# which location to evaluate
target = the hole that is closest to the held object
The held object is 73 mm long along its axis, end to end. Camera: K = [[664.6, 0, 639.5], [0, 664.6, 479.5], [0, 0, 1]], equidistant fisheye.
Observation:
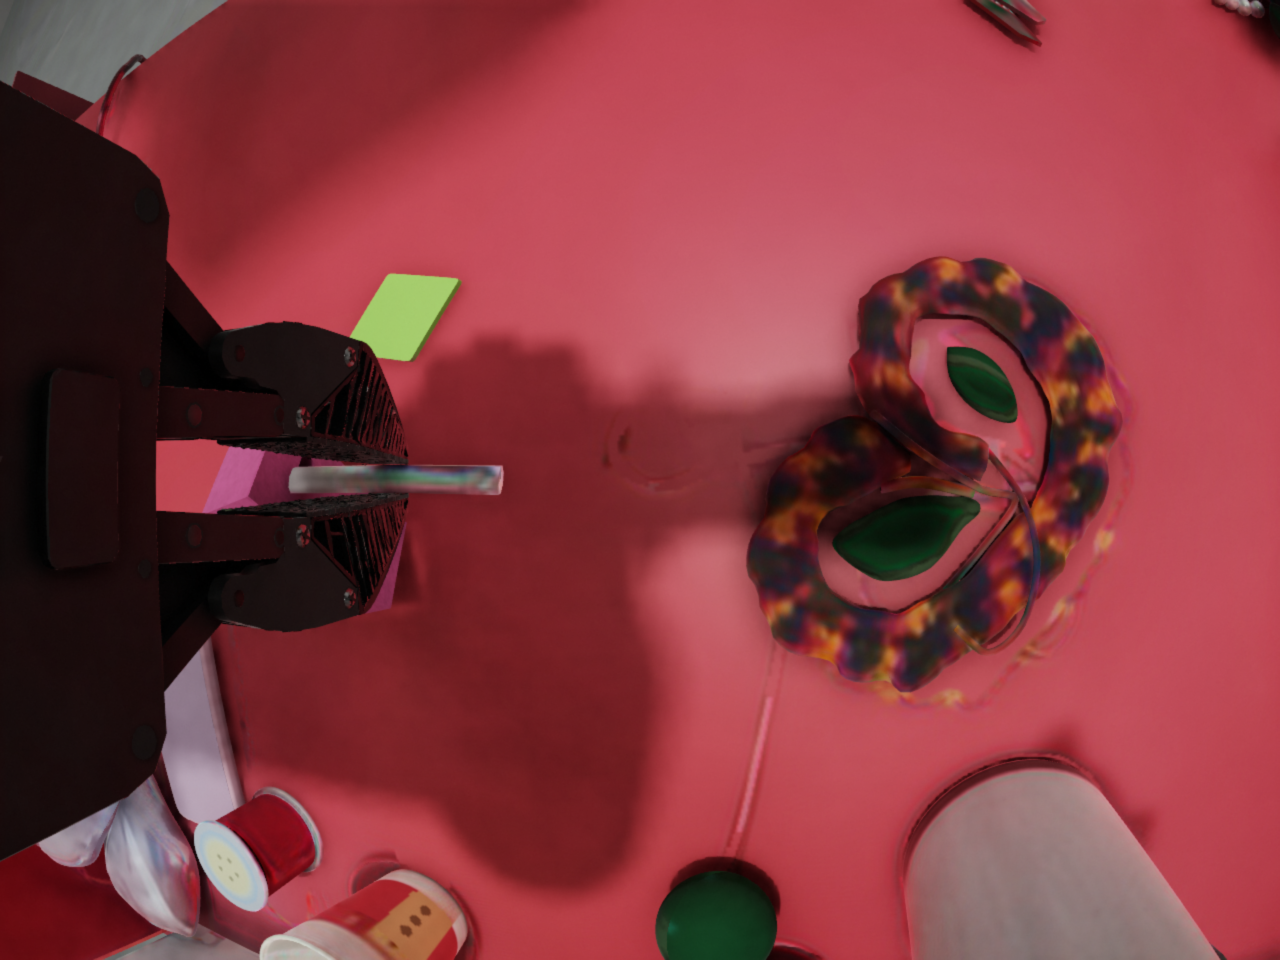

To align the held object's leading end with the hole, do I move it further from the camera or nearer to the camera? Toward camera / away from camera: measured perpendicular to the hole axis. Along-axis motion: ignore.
Further
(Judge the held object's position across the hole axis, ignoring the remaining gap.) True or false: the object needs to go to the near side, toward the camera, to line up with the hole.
False
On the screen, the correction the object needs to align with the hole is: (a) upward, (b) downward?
(a) upward
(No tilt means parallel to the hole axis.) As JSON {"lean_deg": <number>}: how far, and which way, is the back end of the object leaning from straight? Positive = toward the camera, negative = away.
{"lean_deg": -7}
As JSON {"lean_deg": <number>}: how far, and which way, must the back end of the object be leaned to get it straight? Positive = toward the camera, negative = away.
{"lean_deg": 7}
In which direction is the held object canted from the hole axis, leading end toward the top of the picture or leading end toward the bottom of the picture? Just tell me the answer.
Up
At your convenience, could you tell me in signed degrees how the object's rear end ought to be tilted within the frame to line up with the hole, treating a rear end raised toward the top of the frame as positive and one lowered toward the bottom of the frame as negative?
+17°
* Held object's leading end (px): (293, 479)
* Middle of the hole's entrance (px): (307, 471)
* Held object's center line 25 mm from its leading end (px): (357, 480)
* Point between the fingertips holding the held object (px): (395, 478)
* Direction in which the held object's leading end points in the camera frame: [-1.00, 0.00, 0.08]
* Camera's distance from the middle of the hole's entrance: 23.5 cm
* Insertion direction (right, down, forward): [-0.93, 0.25, 0.26]
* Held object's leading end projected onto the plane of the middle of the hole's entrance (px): (290, 481)
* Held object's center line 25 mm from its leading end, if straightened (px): (347, 459)
